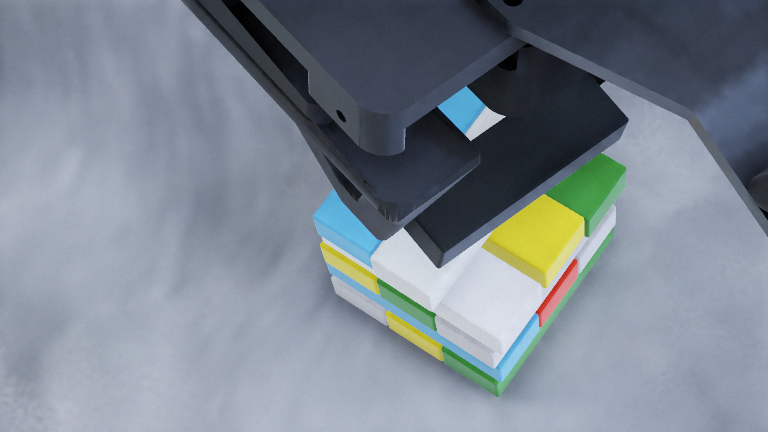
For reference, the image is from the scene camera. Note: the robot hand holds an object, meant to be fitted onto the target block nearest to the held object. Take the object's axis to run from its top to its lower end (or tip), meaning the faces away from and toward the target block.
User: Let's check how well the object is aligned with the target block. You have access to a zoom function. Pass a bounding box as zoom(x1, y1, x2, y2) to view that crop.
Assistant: zoom(280, 0, 630, 350)
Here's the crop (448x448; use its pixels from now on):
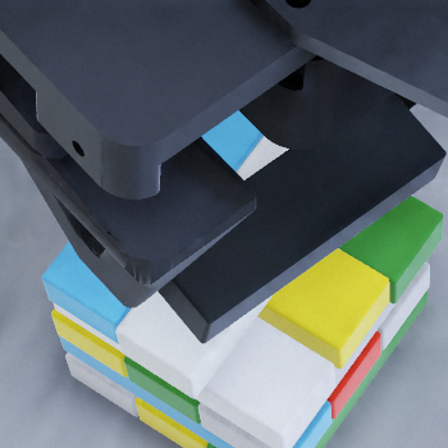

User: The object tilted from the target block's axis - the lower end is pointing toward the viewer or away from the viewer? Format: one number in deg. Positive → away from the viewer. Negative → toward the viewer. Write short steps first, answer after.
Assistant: Lower end at [290, 224]
10 mm back along its center line: [299, 199]
If it were straight, that would be at [287, 198]
The difference has a component of 1.9 px toward the viewer
At about 5.54 px/mm, that's 1.9 / 5.54 = 0.3 mm
Its top leans asin(0.3 / 10) = 2° that way, so its lower end points away from the viewer
=> 2

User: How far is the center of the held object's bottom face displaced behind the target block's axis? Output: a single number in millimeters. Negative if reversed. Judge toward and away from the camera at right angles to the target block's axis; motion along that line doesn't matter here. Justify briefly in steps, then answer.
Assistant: Lower end at [290, 224], target block at [328, 292]
Gap along the axis ≈ 27.6 mm
Pushed straight on, it lands at [296, 290]
Its miss has a component of 4.3 px away from the viewer
Scale that way ≈ 5.2 px/mm
Offset = 4.3 / 5.2 = 0.8 mm
=> 0.8

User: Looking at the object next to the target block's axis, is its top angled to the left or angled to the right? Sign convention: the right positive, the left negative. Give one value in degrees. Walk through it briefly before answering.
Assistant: Lower end at [290, 224]
10 mm back along its center line: [299, 199]
If it were straight, that would be at [287, 198]
The difference has a component of 11.6 px to the right
At about 6.17 px/mm, that's 11.6 / 6.17 = 1.9 mm
Its top leans asin(1.9 / 10) = 11° that way, so its lower end points to the left
=> 11

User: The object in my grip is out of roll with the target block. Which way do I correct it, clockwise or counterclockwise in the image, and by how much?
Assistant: Counterclockwise, by 16°.

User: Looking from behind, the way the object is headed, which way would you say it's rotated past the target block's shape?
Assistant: Clockwise.

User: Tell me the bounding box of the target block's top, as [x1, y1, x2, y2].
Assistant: [264, 233, 392, 352]

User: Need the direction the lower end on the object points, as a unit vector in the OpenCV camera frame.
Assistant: [-0.09, 0.38, 0.92]

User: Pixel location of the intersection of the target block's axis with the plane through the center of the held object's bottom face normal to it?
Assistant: [323, 226]
